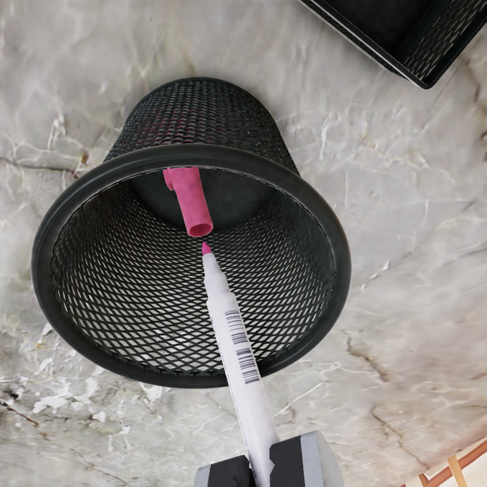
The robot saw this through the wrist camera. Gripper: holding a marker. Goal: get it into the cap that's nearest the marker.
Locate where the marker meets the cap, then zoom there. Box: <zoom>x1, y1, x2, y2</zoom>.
<zoom>150, 210, 270, 330</zoom>
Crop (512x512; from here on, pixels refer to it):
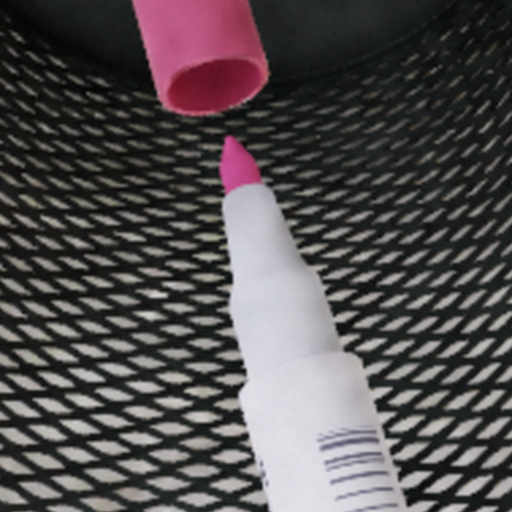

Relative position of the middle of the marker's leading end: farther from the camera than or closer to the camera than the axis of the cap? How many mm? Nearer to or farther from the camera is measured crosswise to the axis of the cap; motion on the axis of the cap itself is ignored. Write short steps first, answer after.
Leading end at [229, 138], cap at [214, 85]
Gap along the axis ≈ 6.7 mm
Pushed straight in, it lands at [212, 77]
Its miss has a component of 8.3 px closer to the camera
Scale that way ≈ 5.32 px/mm
Offset = 8.3 / 5.32 = 1.6 mm
Answer: Closer, 1.6 mm

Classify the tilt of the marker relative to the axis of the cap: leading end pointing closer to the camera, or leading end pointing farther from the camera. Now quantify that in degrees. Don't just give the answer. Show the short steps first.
Leading end at [229, 138]
30 mm back along its center line: [319, 442]
If it were straight, that would be at [316, 442]
The difference has a component of 0.5 px farther from the camera
At about 3.38 px/mm, that's 0.5 / 3.38 = 0.1 mm
Its rear end leans asin(0.1 / 30) = 0° that way
Answer: 0°

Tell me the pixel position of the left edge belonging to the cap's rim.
[167, 98]

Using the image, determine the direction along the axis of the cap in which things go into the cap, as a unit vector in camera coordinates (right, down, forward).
[-0.29, -0.85, 0.44]

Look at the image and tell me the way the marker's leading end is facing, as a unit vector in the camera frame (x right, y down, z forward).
[-0.30, -0.85, 0.43]

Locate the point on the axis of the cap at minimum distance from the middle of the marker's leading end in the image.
[231, 145]
